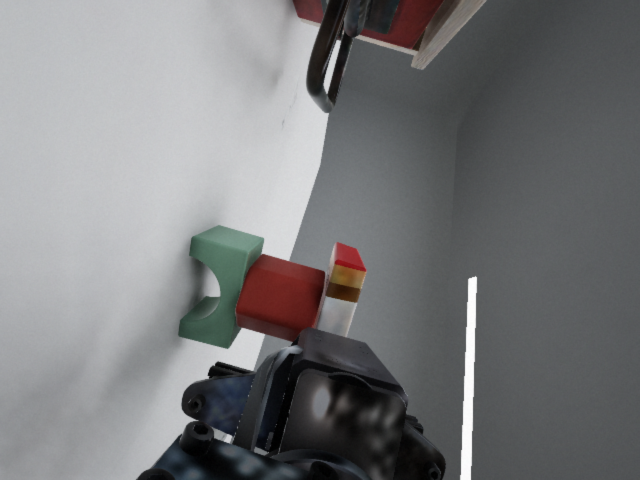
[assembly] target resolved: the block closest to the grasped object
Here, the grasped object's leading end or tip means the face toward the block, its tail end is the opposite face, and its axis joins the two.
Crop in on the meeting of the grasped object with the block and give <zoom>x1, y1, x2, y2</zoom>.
<zoom>230, 210, 450, 430</zoom>
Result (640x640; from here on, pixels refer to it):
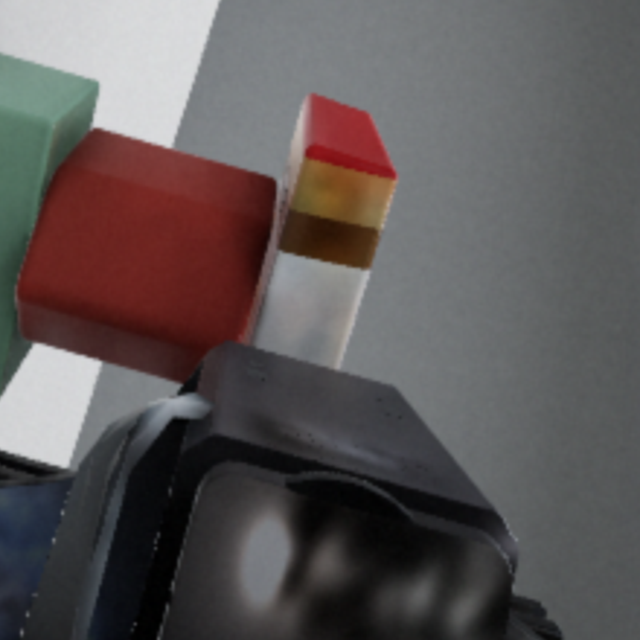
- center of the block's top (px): [252, 282]
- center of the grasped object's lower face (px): [256, 284]
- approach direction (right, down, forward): [-0.96, -0.27, 0.00]
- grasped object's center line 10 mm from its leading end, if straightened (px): [302, 297]
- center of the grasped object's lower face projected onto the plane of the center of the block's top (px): [250, 282]

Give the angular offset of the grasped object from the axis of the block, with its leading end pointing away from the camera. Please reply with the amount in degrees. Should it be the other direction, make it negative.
1

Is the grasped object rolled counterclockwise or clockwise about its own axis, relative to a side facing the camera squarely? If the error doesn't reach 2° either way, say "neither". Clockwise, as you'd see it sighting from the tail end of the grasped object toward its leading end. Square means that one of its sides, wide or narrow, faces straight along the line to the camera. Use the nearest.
counterclockwise
